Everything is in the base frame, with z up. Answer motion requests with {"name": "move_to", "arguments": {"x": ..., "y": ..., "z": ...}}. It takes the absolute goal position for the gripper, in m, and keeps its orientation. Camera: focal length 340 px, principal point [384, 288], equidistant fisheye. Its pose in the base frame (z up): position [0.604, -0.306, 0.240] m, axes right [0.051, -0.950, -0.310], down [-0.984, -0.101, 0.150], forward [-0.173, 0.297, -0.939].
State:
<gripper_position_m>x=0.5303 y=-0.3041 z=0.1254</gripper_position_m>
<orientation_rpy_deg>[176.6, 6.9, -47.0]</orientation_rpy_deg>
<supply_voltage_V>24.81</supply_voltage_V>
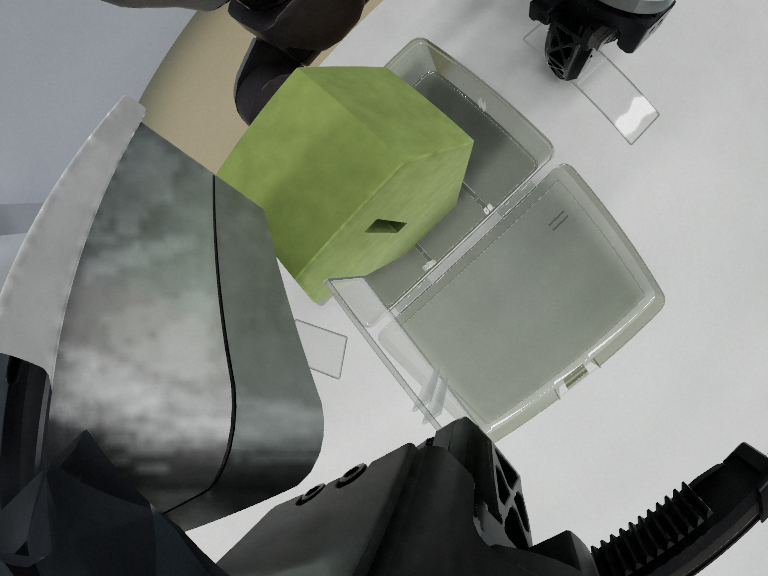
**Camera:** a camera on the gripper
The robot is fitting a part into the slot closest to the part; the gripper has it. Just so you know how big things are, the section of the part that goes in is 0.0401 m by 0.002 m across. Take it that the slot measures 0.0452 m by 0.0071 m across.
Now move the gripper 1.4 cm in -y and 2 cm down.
{"name": "move_to", "arguments": {"x": 0.5303, "y": -0.3181, "z": 0.1054}}
